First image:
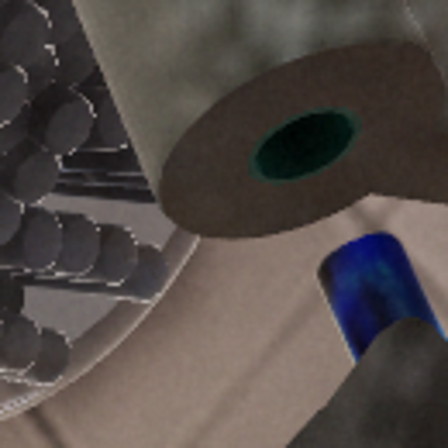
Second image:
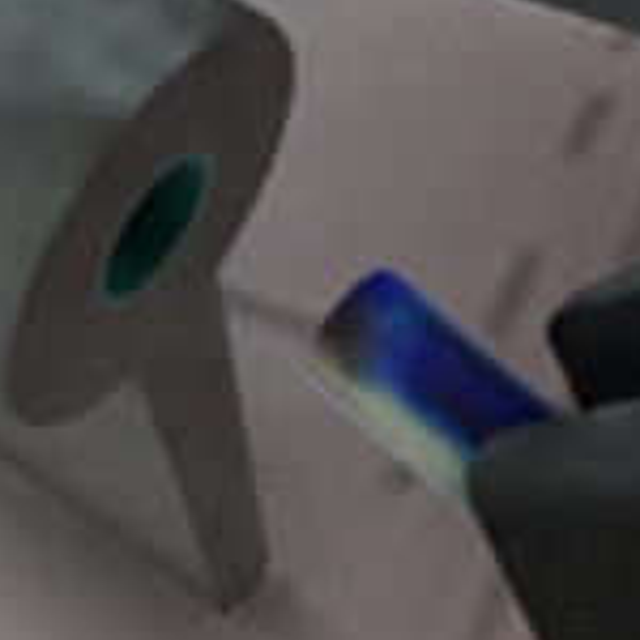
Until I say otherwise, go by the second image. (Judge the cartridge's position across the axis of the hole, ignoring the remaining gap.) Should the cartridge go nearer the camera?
No

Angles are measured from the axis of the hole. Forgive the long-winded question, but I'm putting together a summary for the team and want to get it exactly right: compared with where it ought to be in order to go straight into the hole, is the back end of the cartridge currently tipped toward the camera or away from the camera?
Away

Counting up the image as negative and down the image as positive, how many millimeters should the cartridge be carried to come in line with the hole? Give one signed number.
+1.5 mm

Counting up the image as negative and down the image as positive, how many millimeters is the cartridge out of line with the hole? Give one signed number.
-1.5 mm

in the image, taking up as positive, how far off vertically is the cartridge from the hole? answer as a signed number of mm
+1.5 mm

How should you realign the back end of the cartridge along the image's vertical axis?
Tilt it up
